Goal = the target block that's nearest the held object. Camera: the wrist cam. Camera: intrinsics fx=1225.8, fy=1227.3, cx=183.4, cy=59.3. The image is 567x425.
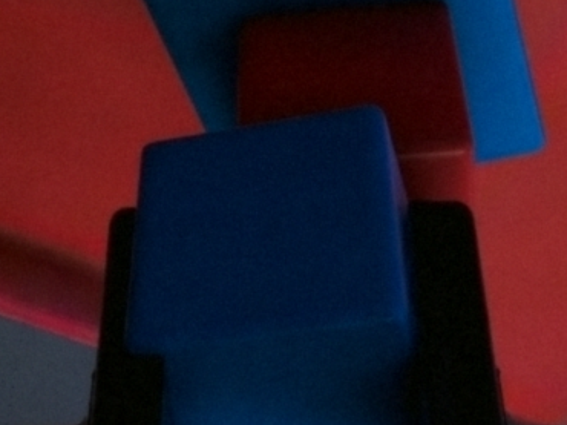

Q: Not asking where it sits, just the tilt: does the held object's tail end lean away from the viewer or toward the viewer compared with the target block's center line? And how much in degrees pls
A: 3 deg away
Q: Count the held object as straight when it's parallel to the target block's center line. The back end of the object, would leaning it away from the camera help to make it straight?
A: No
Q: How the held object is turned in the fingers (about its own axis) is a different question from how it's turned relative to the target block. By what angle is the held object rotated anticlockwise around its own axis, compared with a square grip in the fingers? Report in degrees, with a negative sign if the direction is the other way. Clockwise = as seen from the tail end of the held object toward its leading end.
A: 13
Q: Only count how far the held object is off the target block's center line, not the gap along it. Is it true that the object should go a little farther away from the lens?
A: Yes
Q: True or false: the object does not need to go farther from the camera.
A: False
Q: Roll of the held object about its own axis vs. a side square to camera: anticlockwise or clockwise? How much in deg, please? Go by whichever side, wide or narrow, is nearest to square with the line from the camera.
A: 13 deg anticlockwise
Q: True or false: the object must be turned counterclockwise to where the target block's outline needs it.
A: False
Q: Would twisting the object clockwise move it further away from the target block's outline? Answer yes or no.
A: No
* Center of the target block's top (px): (360, 231)
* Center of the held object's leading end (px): (286, 196)
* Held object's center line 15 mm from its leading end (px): (288, 296)
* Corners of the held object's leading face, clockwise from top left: (138, 138), (381, 96), (422, 249), (205, 280)
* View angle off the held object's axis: 50 deg
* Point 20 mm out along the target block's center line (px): (371, 362)
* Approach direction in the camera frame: [0.05, -0.66, 0.75]
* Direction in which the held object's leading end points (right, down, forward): [0.04, -0.69, 0.72]
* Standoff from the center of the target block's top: 1.6 mm
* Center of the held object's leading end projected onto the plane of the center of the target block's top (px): (285, 186)
